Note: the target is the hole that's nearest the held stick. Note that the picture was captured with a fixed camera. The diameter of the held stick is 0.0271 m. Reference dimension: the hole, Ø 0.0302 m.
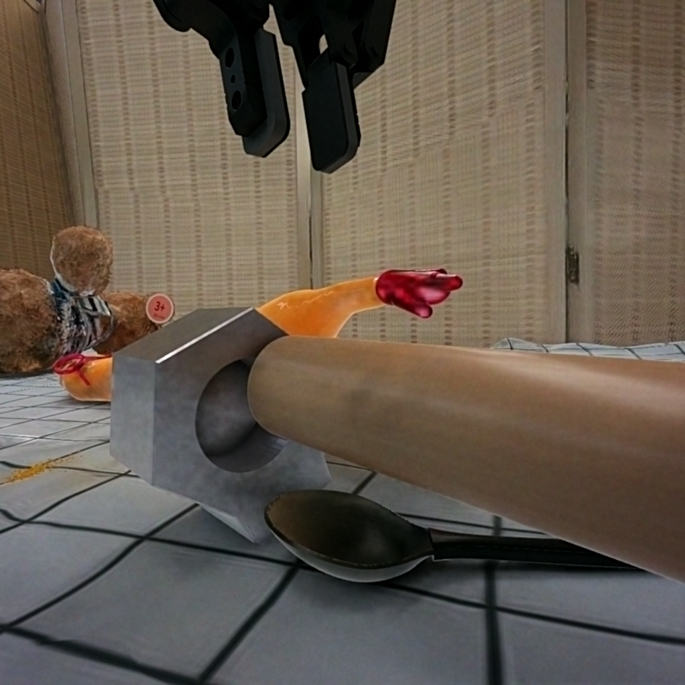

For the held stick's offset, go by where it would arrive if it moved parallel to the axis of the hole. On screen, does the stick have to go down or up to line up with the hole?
Down

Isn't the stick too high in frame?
Yes

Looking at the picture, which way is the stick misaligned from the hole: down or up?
Up

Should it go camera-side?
Yes.

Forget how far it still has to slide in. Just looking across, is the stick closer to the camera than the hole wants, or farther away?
farther away
